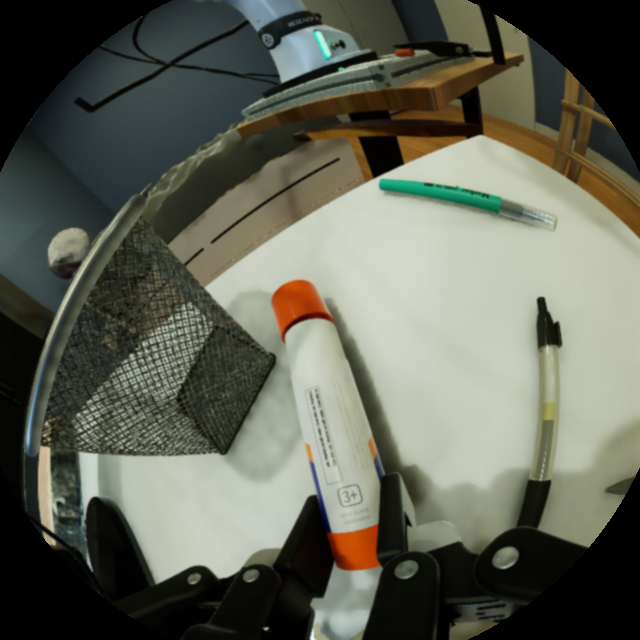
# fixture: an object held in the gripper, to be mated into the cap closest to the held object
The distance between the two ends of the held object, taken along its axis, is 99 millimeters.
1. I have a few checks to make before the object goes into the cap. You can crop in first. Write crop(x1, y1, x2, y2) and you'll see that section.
crop(210, 260, 540, 590)
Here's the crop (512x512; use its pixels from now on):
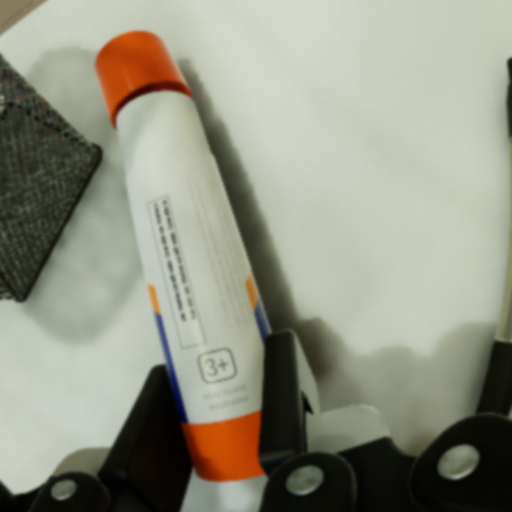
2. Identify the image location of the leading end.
(156, 117)
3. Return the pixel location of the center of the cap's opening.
(152, 110)
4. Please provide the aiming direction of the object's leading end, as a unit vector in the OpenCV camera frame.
[-0.23, -0.76, 0.61]
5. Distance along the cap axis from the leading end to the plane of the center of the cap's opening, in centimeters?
0.48 cm
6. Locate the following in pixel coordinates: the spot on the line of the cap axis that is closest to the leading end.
(157, 122)
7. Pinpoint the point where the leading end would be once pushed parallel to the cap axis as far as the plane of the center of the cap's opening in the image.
(151, 105)
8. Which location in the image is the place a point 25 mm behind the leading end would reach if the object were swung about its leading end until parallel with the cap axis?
(186, 187)
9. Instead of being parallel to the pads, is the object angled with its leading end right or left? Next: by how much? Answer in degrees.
Left, 0.5°
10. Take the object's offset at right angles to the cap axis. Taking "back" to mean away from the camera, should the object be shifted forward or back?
back
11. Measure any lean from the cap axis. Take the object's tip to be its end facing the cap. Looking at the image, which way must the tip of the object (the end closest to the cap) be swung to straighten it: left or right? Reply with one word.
left
